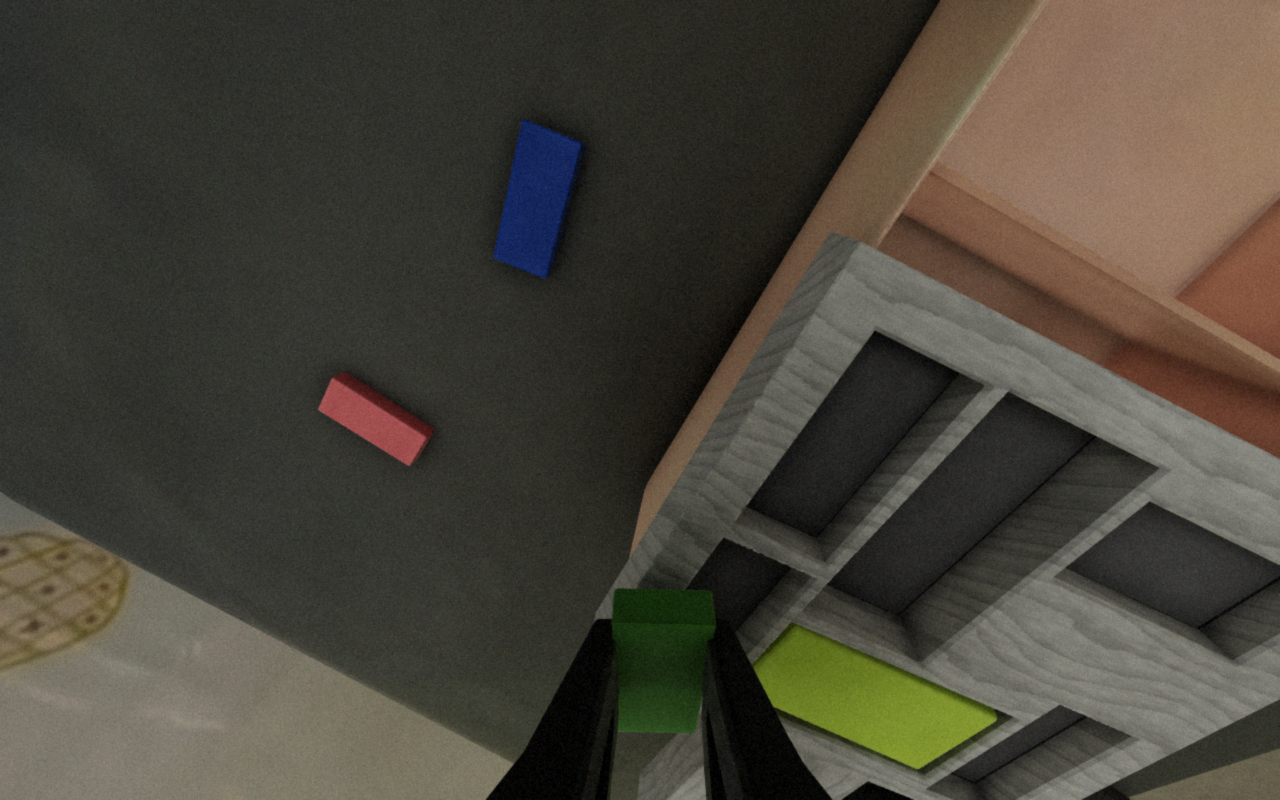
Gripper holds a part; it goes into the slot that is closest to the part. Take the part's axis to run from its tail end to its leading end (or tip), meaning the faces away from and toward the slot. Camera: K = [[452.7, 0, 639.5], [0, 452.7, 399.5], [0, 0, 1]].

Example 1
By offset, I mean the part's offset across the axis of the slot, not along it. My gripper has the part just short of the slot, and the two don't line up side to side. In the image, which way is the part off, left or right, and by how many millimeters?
Left, 12.9 mm
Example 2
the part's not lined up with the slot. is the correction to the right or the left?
to the right
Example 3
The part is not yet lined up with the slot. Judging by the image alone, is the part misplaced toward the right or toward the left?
Toward the left
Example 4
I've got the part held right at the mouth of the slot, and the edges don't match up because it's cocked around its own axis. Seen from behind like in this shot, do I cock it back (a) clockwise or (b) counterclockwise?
a
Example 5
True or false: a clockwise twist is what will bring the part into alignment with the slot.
True
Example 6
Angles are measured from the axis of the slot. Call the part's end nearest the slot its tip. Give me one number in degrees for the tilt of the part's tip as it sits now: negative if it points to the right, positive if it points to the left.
+5°
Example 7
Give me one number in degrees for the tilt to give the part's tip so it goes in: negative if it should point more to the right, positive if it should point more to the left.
-5°
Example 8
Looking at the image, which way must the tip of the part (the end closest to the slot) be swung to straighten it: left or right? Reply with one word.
right
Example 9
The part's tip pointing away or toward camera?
toward
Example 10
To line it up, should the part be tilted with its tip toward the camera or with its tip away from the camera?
Tilt it 7° with its tip away from the camera.
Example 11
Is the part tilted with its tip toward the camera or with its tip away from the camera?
It's tilted 7° with its tip toward the camera.
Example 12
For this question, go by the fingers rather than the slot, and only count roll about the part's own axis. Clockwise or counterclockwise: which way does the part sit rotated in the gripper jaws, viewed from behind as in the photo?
Clockwise
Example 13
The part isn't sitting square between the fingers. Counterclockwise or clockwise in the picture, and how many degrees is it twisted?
Clockwise, 2°
